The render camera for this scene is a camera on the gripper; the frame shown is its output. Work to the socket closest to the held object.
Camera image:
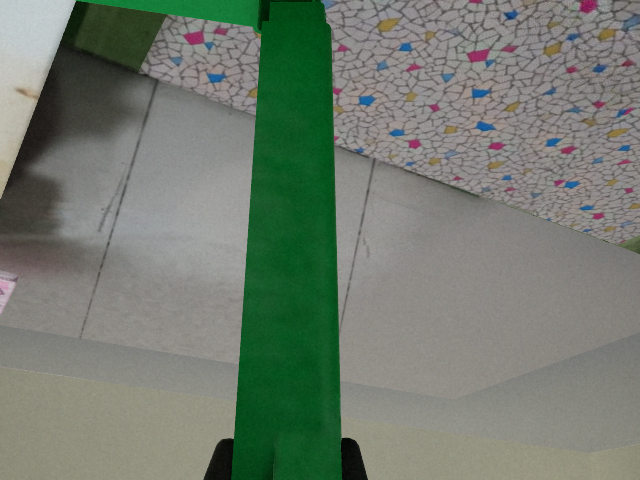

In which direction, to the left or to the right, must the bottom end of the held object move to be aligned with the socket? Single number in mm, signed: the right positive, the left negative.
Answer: -3.9

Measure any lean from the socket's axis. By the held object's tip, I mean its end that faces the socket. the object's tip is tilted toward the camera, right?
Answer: no

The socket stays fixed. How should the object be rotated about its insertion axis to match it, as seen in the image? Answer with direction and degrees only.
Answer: clockwise 8 degrees

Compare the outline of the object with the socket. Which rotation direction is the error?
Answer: Counterclockwise

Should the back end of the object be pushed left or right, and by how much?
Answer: Left, 3°

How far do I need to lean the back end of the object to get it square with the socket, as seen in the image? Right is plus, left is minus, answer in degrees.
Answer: -3°
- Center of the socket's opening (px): (285, 15)
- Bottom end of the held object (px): (298, 24)
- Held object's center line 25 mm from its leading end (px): (297, 82)
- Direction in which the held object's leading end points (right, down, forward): [-0.01, -0.81, 0.58]
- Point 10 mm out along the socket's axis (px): (282, 41)
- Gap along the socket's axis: 3.1 mm
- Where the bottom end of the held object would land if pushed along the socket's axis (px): (298, 16)
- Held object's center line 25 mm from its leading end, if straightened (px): (291, 92)
